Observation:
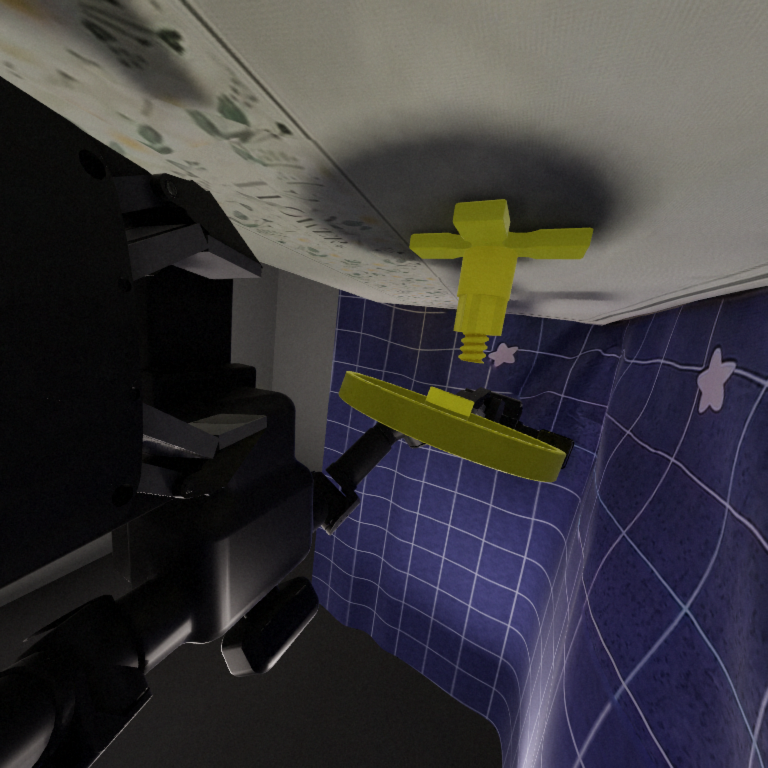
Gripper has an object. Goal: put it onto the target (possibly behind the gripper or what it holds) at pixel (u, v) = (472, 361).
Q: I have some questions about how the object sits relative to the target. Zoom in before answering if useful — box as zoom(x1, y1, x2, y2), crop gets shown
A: zoom(410, 330, 530, 450)
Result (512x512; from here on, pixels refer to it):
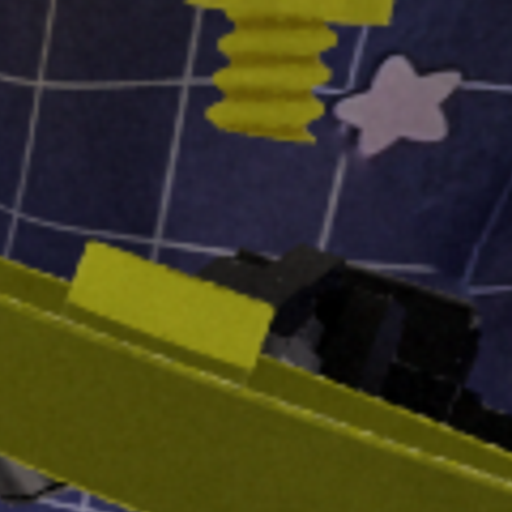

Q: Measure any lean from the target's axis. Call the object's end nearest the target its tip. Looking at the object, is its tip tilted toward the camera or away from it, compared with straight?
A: away

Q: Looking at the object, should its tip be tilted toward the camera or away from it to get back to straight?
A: toward

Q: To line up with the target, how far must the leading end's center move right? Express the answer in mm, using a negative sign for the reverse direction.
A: 11.8

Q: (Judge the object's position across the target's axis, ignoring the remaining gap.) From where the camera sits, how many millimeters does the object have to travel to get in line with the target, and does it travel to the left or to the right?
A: 11.8 mm, to the right

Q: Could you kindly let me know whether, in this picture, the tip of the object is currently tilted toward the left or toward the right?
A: The tip is tilted toward the right.

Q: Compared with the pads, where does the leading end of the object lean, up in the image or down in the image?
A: up
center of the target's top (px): (264, 134)
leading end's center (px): (180, 272)
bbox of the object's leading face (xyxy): [89, 239, 275, 307]
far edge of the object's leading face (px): (179, 273)
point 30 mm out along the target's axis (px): (238, 279)
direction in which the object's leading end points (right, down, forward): [0.34, -0.94, -0.04]
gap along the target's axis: 32.2 mm
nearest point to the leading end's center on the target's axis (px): (236, 289)
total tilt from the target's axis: 15 deg
